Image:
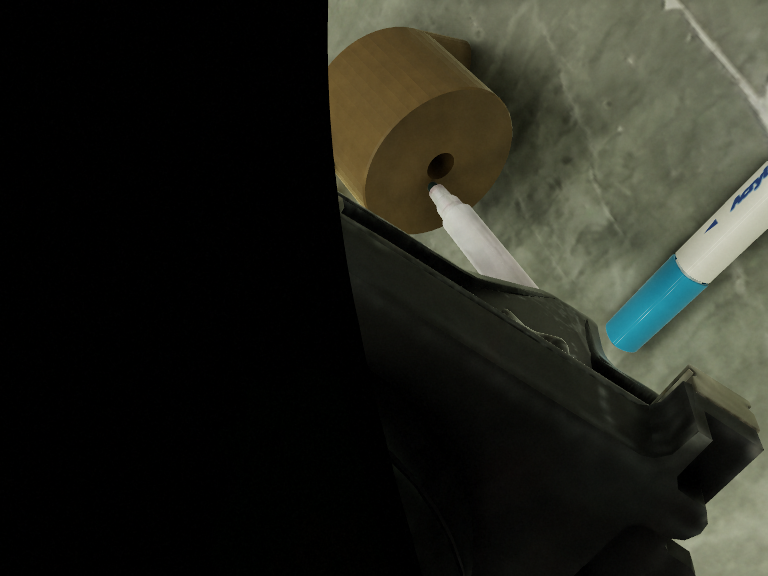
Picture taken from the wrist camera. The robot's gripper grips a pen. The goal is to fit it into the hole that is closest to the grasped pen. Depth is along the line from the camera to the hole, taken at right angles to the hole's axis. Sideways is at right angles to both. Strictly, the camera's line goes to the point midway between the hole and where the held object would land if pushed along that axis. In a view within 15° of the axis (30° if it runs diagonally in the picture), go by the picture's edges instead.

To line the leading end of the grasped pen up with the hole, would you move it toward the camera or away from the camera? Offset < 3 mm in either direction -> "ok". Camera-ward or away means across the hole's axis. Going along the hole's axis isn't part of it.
ok
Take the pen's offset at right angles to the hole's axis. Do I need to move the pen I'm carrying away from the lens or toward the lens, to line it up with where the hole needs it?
I need to move it toward the lens.
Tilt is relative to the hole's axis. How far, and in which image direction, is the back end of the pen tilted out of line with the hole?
2° to the left
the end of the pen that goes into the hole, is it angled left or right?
right
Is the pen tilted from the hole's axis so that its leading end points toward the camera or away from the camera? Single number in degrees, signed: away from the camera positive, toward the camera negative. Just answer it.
+2
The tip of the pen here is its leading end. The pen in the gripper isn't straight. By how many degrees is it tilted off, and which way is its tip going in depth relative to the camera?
2°, tip away from the camera
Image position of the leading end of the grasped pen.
[430, 183]
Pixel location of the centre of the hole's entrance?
[440, 166]
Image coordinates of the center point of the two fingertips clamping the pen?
[517, 312]
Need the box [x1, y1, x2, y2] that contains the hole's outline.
[427, 152, 454, 179]
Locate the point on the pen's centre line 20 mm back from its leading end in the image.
[464, 226]
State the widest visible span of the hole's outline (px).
32
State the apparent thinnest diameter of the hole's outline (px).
20
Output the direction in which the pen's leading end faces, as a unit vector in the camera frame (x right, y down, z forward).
[-0.43, -0.65, 0.62]
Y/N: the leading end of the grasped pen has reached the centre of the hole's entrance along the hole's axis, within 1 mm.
yes
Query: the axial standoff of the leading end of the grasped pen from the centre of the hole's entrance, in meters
0.0005
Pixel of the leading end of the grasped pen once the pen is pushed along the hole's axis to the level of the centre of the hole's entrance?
[429, 182]
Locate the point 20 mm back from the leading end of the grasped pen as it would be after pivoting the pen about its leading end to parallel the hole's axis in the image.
[468, 226]
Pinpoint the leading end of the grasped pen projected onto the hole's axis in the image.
[441, 167]
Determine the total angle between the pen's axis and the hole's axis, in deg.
3
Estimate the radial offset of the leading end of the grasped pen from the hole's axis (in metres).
0.0058
